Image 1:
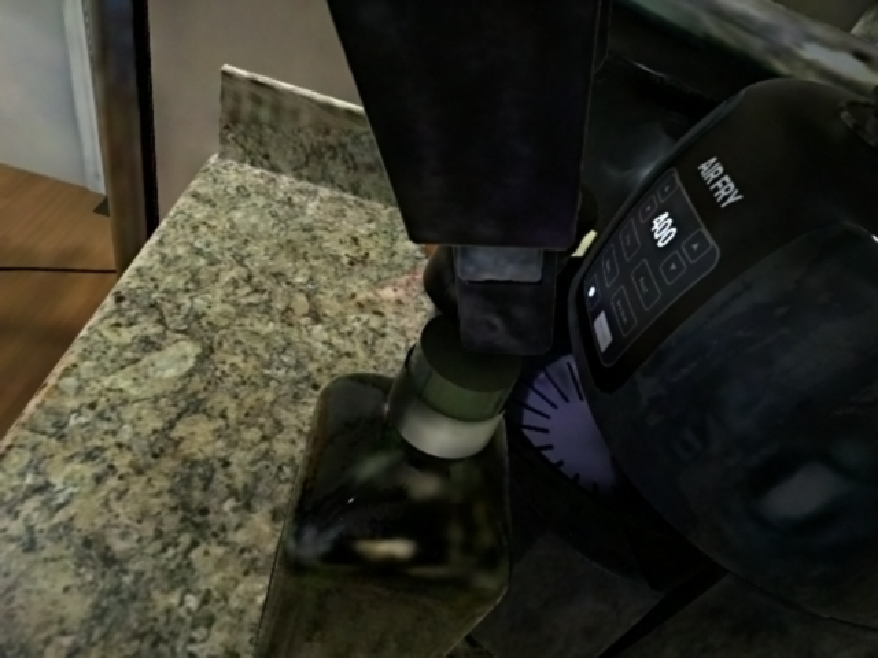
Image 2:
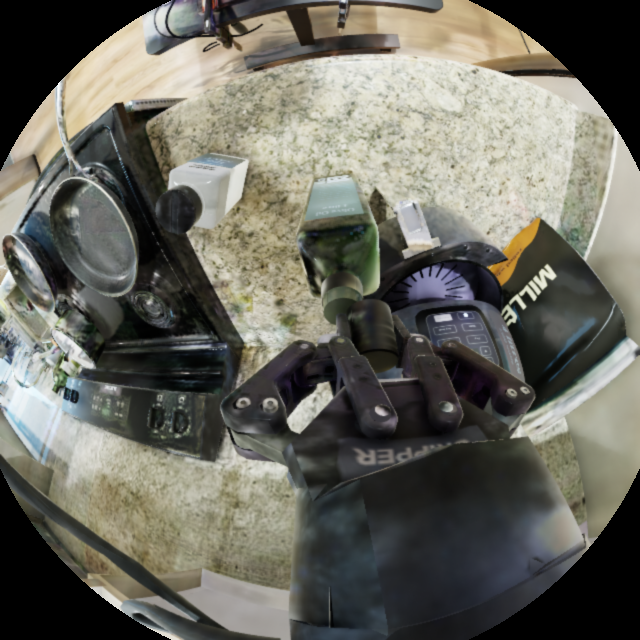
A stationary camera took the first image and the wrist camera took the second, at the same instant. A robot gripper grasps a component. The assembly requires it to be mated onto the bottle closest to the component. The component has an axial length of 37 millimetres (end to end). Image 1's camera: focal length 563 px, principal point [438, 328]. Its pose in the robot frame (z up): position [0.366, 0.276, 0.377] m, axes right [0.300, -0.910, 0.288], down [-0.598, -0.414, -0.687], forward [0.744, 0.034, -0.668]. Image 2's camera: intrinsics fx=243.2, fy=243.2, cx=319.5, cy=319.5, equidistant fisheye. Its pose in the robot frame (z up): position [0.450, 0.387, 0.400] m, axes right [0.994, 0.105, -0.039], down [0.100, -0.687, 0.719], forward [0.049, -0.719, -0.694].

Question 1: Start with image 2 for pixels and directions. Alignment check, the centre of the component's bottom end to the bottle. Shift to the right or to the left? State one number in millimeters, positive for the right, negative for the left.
-17.2
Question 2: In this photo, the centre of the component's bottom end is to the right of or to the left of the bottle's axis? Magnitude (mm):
Right, 17.2 mm
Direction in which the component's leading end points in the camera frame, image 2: [0.02, -0.79, 0.61]
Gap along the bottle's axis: 4.5 mm
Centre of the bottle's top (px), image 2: [343, 312]
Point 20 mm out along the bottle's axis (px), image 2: [343, 334]
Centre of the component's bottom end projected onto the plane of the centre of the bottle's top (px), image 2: [367, 309]
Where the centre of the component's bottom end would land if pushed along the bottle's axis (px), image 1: [469, 305]
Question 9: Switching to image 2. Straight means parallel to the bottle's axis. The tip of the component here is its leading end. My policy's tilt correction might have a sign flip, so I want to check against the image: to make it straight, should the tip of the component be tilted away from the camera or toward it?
The tip should be tilted away from the camera.
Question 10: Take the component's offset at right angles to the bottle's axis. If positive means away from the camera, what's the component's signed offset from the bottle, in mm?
-0.7 mm
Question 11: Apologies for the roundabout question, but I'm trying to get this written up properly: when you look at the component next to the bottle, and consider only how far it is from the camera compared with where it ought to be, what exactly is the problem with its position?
It's too close to the camera
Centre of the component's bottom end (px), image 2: [368, 314]
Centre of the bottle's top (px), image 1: [471, 350]
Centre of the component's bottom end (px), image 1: [474, 293]
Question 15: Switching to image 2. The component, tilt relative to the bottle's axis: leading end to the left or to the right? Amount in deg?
0°
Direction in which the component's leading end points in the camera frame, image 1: [-0.39, 0.66, 0.64]
